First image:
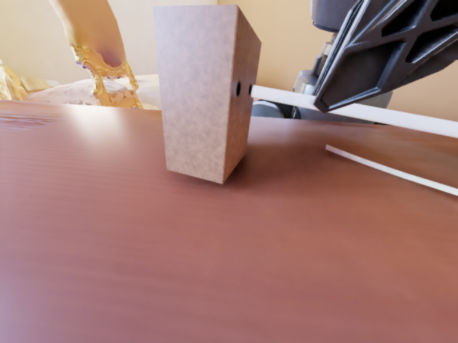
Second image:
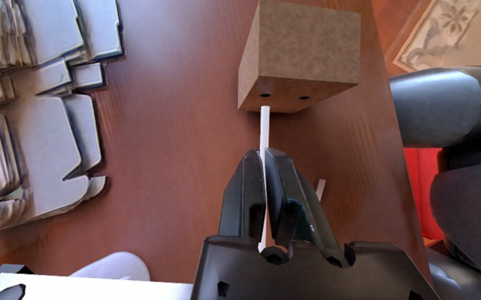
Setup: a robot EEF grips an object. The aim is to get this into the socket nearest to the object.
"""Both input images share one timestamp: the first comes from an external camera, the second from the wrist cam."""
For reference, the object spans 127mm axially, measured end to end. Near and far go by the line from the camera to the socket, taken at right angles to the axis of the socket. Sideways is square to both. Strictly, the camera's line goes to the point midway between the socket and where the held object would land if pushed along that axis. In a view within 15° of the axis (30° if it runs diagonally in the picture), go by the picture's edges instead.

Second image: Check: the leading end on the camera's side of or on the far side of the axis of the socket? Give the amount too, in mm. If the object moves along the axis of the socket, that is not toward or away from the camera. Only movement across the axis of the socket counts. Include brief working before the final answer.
The second image: leading end at (265, 106), socket at (265, 95)
The first image: leading end at (252, 91), socket at (238, 89)
Let g be the gap along the axis, d the offset away from the second image's camera, and s the offset to the right in the second image
s ≈ 0.2 mm
In the second image it looks 6.5 mm out along the axis: 0.96 g + 0.29 d = 6.5
In the first image it looks 0.1 mm across the axis (down is positive): 0.95 d - 0.3 s = 0.1
Solving: g = 6.7 mm, d = 0.2 mm
So: Far side, 0.2 mm

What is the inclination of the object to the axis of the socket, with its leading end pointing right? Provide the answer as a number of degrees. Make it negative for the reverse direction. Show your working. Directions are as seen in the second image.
Leading end at (265, 106)
50 mm back along its center line: (263, 185)
If it were straight, that would be at (263, 186)
The difference has a component of 0.5 px left
At about 1.59 px/mm, that's 0.5 / 1.59 = 0.3 mm
Its rear end leans asin(0.3 / 50) = 0° that way
So: 0

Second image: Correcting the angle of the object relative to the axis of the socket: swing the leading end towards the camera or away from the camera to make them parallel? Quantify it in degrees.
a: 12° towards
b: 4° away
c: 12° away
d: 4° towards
b
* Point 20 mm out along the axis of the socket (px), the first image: (282, 94)
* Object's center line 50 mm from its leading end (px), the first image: (373, 114)
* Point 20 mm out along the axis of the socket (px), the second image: (264, 127)
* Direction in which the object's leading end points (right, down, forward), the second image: [0.01, -1.00, -0.09]
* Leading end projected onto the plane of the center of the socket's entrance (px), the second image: (265, 95)
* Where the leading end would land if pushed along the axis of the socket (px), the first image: (238, 89)
